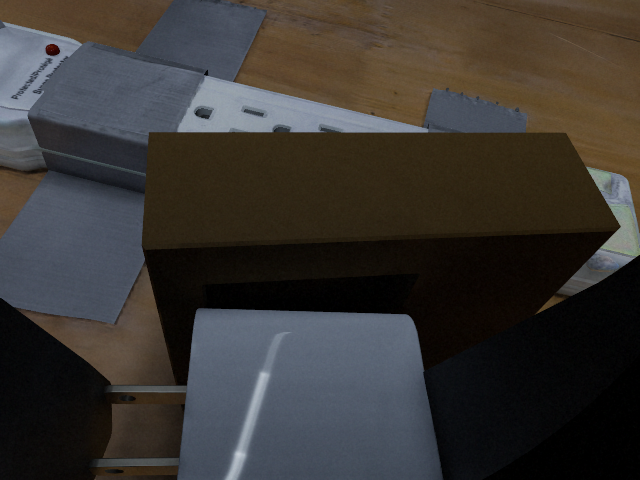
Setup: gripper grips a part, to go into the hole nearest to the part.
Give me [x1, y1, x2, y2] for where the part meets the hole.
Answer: [110, 90, 500, 480]
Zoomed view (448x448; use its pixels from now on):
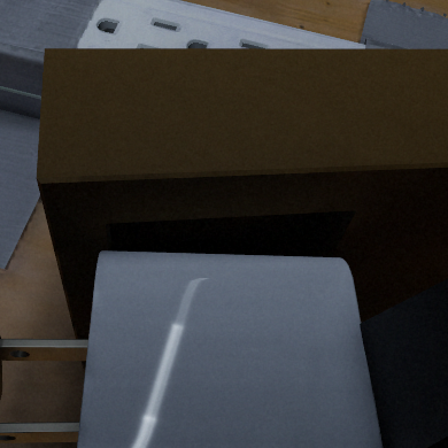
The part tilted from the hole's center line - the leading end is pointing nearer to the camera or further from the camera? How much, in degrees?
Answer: 2 degrees further
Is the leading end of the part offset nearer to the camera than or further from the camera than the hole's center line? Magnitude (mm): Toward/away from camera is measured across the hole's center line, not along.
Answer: 2.1 mm further
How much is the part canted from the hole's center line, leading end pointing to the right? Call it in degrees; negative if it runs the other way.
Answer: 5
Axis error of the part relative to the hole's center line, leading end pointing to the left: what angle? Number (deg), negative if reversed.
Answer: -5
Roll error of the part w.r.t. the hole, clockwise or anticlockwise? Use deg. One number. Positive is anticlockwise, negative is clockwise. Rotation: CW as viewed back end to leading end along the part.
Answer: -1
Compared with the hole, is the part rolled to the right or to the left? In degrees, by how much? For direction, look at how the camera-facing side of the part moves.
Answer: 1 degree right
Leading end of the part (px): [217, 273]
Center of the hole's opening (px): [226, 256]
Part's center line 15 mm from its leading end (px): [219, 353]
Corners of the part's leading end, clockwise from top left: [100, 242], [341, 250], [314, 298], [104, 294]
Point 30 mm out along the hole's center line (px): [251, 428]
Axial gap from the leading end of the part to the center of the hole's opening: 2.1 mm
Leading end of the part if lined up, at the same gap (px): [228, 267]
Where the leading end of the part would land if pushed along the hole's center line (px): [216, 263]
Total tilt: 6 degrees
